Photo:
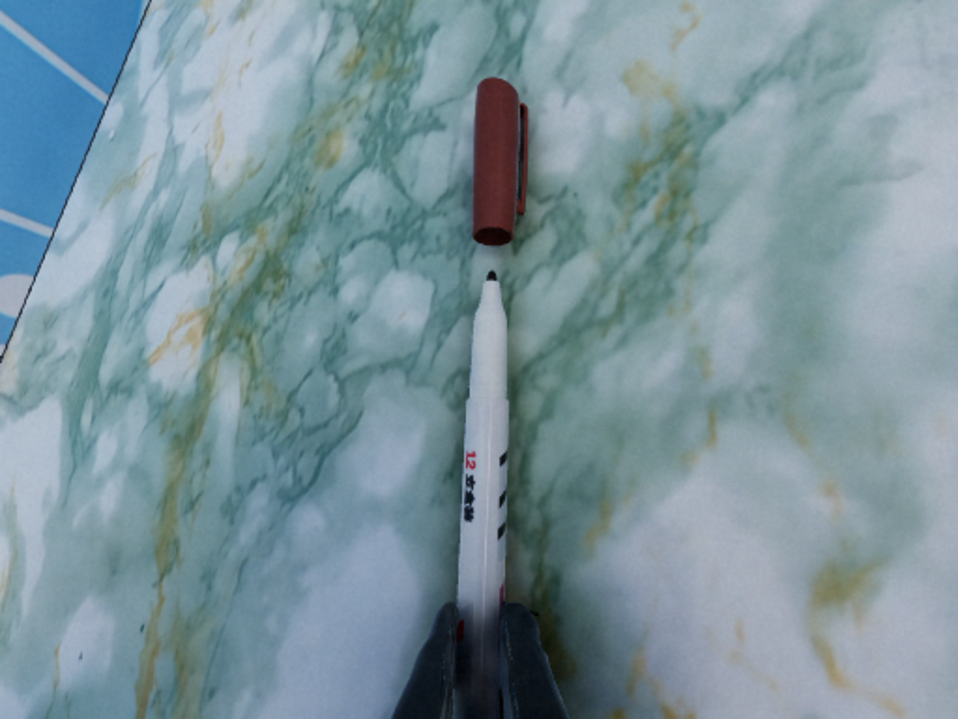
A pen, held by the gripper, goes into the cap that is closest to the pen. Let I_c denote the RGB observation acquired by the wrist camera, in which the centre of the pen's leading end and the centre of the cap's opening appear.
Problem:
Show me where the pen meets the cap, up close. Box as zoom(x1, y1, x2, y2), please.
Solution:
zoom(380, 190, 580, 390)
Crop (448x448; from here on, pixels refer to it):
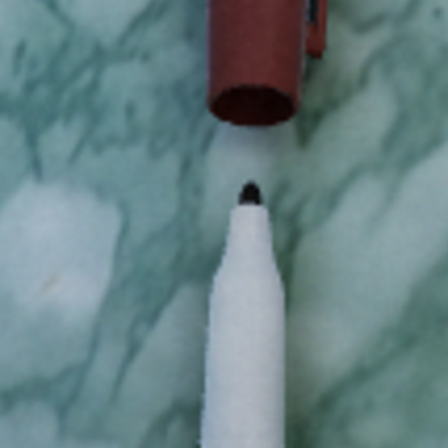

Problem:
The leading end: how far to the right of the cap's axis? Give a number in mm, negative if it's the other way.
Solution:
0

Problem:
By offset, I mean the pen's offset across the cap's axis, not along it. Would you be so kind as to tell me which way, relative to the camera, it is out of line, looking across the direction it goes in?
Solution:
Away from the camera

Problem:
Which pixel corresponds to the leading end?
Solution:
(251, 182)

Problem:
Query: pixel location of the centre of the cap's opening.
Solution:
(253, 107)

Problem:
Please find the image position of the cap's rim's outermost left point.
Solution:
(211, 106)

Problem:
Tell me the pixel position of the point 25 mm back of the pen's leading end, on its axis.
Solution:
(243, 400)

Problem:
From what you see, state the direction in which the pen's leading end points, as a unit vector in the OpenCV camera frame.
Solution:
[0.04, -0.98, 0.18]

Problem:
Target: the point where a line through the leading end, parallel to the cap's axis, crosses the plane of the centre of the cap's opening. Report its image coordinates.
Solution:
(253, 116)
